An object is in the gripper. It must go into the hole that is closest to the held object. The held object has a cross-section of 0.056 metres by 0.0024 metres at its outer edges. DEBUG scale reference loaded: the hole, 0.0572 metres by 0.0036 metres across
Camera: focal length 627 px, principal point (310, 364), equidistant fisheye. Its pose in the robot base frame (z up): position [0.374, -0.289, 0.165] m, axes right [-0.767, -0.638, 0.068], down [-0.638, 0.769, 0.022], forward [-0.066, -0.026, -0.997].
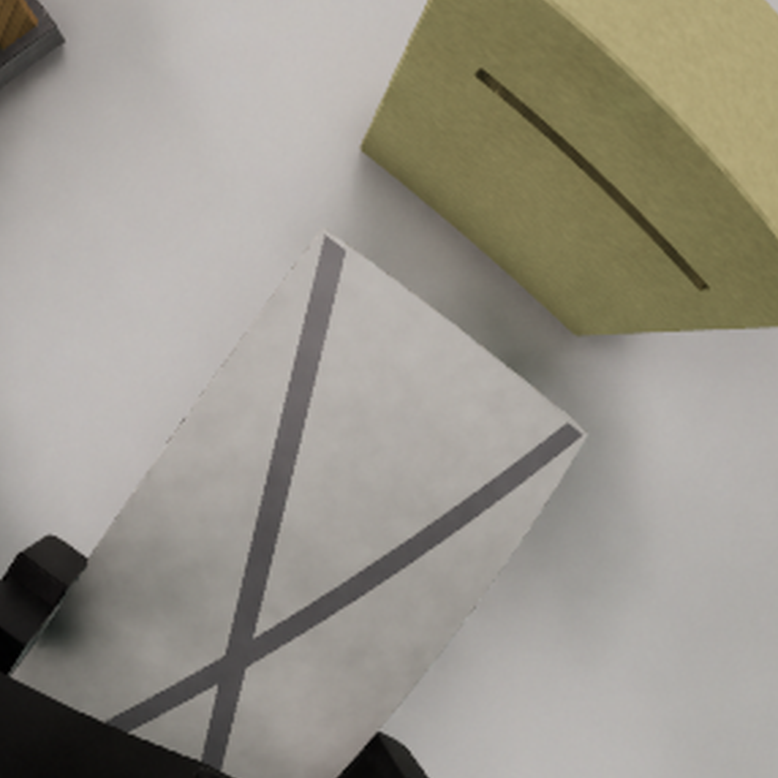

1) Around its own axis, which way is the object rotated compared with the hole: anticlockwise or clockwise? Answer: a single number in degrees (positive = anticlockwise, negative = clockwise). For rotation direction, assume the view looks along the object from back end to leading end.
-1
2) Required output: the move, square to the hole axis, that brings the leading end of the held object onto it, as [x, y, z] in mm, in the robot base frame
[-3.3, -0.1, 0.8]
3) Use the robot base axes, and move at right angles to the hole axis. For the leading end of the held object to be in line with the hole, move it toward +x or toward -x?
-x
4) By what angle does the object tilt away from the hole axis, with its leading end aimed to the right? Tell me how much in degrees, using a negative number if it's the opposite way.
-4
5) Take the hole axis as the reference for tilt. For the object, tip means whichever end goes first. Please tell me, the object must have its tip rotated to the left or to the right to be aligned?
To the right.
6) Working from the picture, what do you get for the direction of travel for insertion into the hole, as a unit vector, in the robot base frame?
[0.02, -1.00, 0.00]
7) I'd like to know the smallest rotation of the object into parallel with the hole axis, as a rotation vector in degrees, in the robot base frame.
[-4, 0, -3]
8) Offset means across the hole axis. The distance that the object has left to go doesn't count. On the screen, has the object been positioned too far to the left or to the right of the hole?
It has been positioned too far to the left.
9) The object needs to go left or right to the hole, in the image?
Right
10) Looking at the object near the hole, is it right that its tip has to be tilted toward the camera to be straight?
Yes
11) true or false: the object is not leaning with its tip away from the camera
false
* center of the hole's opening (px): (601, 181)
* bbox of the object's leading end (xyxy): [321, 225, 590, 433]
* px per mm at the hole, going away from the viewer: 2.9
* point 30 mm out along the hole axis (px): (508, 313)
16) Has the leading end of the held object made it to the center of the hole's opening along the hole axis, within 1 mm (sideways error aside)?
no
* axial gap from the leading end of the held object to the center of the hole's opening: 37 mm
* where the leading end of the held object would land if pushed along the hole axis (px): (586, 169)
